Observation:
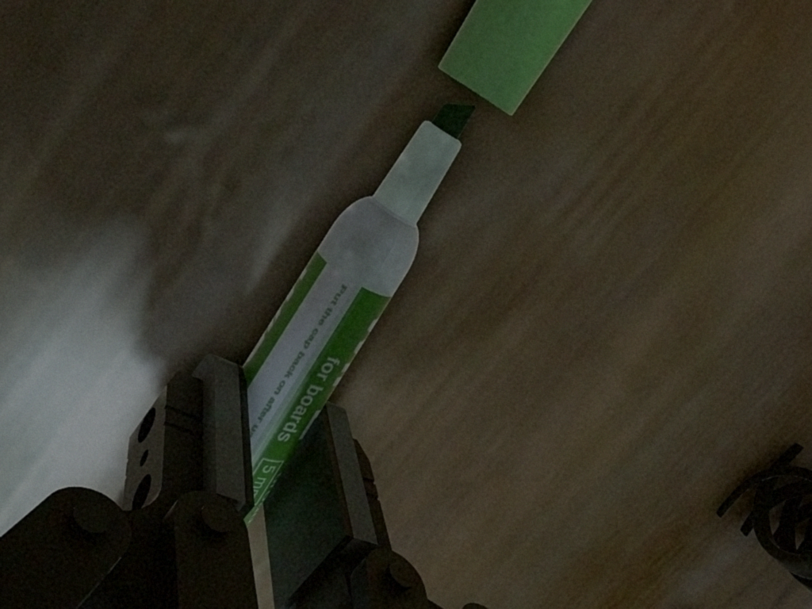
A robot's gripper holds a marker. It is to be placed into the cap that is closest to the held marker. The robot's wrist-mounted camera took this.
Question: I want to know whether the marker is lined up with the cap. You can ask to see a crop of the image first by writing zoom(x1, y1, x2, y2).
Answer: zoom(330, 0, 590, 260)
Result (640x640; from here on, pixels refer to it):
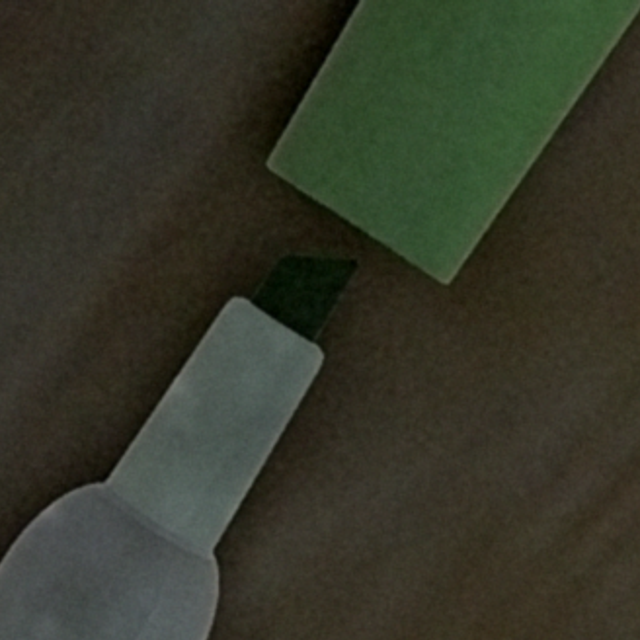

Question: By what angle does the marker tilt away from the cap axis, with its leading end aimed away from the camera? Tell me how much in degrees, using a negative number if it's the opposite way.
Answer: 1

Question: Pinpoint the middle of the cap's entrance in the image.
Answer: (356, 225)

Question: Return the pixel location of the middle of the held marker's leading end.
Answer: (341, 250)

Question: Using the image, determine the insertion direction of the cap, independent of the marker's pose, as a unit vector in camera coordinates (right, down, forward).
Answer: [0.53, -0.81, -0.24]

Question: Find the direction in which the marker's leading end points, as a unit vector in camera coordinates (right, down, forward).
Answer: [0.53, -0.82, -0.22]

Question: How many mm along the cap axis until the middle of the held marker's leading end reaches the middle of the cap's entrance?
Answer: 2 mm

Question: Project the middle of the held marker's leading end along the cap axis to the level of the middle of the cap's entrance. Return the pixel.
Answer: (357, 226)

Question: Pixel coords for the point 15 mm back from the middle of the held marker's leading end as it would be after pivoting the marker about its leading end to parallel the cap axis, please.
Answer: (228, 429)
